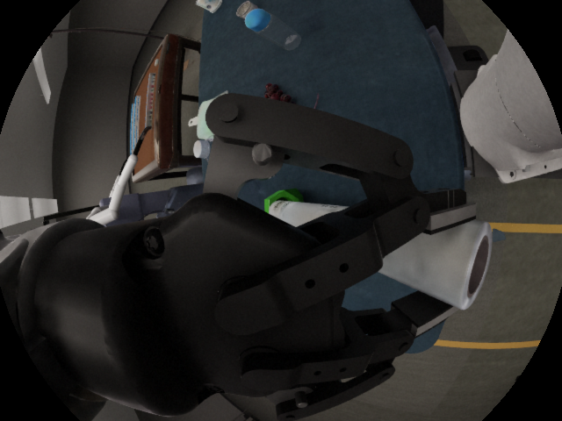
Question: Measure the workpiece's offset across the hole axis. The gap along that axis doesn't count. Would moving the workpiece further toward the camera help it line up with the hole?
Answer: No

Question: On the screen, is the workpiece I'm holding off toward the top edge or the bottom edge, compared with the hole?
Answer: bottom

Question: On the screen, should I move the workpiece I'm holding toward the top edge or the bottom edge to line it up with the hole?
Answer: top
